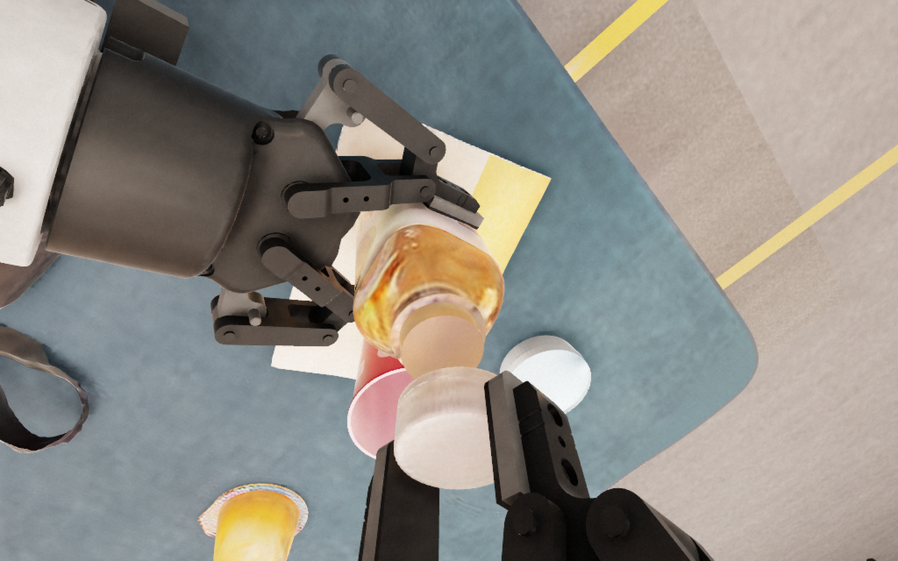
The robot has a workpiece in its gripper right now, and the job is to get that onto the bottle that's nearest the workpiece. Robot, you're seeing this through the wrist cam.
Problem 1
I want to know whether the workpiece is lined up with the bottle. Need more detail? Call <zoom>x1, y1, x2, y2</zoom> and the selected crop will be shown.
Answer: <zoom>320, 270, 530, 480</zoom>
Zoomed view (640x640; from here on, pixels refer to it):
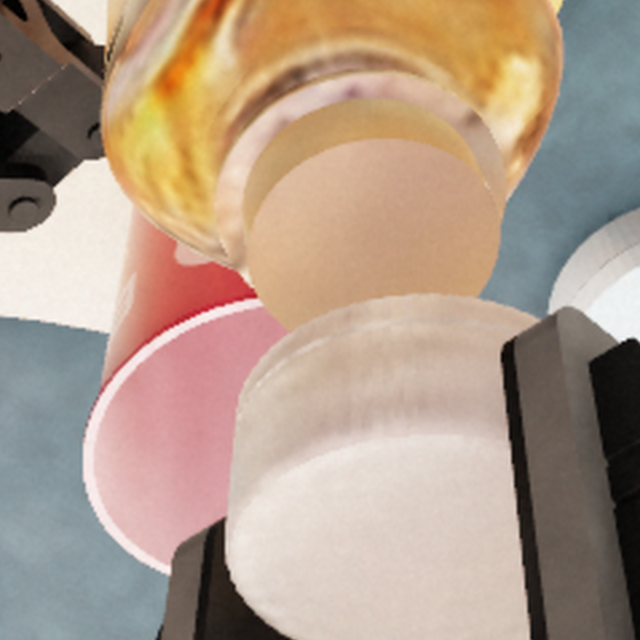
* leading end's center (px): (421, 420)
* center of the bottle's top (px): (376, 249)
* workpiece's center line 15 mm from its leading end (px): (426, 546)
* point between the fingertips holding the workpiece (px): (427, 516)
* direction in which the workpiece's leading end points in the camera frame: [-0.02, -0.59, 0.81]
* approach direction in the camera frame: [-0.16, -0.46, 0.88]
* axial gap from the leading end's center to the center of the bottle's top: 30.5 mm
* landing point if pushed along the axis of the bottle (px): (377, 249)
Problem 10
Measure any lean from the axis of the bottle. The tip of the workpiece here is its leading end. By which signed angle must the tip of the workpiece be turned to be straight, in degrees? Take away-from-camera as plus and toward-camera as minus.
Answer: +7°
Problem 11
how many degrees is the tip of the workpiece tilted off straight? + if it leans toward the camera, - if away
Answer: +7°
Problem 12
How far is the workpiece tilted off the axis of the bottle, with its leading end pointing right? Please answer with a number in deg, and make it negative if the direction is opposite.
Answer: 10
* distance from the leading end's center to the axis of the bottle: 0.1 mm
